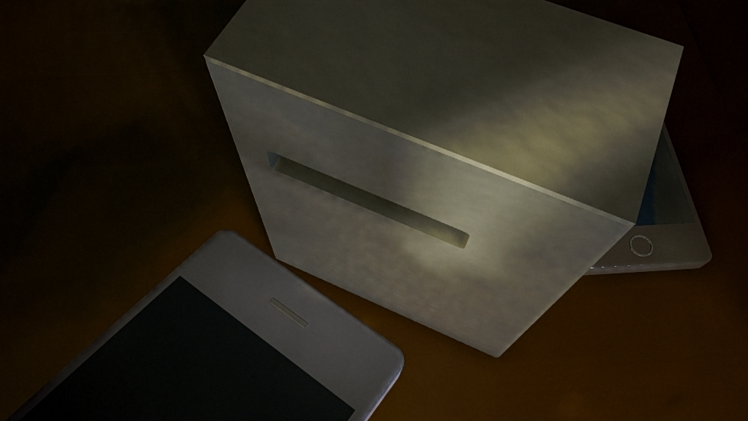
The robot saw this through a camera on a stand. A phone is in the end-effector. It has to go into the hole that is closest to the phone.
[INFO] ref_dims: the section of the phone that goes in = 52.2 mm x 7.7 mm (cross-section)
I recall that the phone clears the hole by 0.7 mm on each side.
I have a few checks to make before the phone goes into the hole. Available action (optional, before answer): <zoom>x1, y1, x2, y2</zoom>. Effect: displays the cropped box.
<zoom>200, 31, 590, 421</zoom>
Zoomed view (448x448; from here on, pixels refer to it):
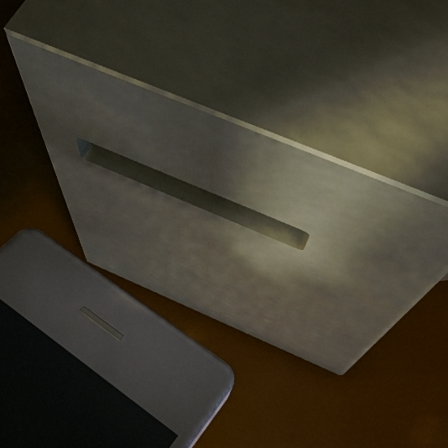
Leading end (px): (131, 300)
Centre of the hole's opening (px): (188, 193)
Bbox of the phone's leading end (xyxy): [34, 221, 239, 385]
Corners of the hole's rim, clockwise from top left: (75, 136), (310, 233), (303, 251), (81, 158)
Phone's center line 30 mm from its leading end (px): (19, 423)
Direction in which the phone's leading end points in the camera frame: [0.58, -0.63, 0.51]
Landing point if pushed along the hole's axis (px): (187, 193)
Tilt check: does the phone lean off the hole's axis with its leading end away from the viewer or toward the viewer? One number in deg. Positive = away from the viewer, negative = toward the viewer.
6.9
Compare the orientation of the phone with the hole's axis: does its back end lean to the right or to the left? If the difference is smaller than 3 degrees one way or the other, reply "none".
Left
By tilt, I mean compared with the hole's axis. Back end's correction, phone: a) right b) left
a
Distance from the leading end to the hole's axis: 0 mm
